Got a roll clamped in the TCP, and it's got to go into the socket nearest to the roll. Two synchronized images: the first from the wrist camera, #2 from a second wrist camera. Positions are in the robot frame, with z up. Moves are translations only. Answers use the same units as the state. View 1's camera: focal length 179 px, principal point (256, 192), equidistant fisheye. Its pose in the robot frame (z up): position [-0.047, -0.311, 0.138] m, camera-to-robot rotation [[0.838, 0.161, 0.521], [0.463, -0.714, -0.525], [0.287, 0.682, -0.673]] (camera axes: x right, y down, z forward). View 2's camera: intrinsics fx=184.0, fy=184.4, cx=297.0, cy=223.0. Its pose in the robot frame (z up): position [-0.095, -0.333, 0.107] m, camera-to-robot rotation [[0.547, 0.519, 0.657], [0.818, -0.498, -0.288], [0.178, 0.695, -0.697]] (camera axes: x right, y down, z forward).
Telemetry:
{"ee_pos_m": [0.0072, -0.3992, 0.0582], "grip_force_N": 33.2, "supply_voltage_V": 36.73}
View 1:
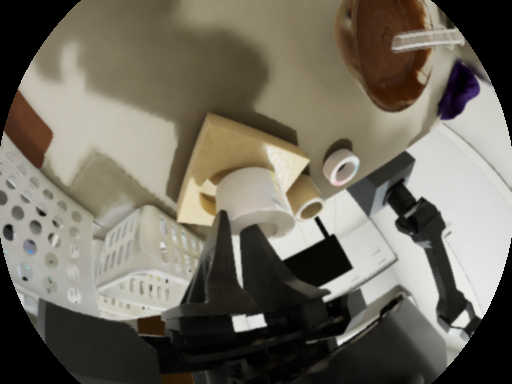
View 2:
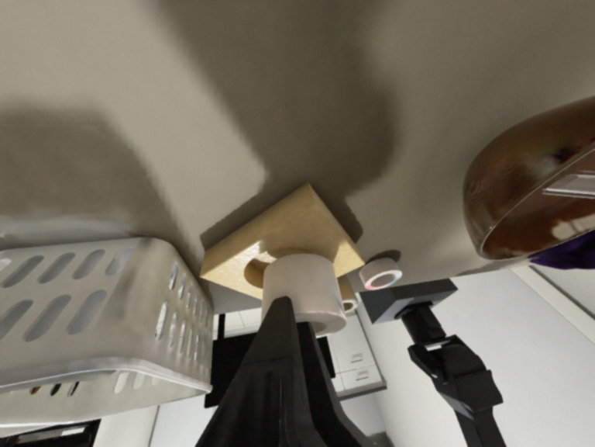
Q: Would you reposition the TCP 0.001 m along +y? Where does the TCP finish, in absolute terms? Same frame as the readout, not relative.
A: [0.0072, -0.3982, 0.0582]
